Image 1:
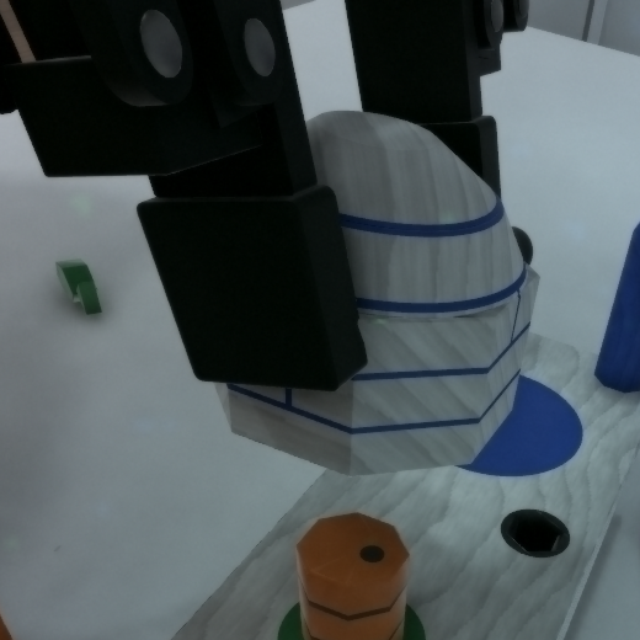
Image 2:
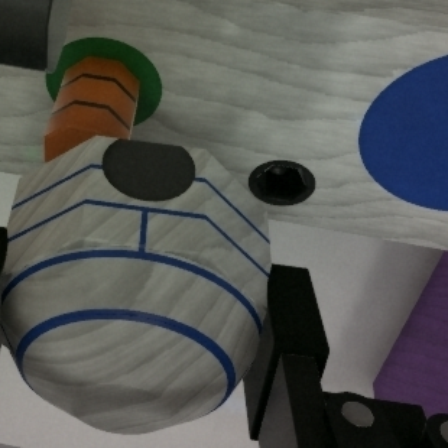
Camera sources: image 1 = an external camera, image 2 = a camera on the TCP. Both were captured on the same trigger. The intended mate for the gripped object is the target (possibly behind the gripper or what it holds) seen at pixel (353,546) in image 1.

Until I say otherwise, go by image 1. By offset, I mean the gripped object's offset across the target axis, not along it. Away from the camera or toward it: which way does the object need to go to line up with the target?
toward
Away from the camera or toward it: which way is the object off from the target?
away
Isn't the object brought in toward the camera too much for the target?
No
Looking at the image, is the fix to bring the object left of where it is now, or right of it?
The fix is to bring it left.
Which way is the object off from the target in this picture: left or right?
right
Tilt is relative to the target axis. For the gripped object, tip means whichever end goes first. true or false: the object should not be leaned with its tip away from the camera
false
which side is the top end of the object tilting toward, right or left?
right
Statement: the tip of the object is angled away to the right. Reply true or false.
false
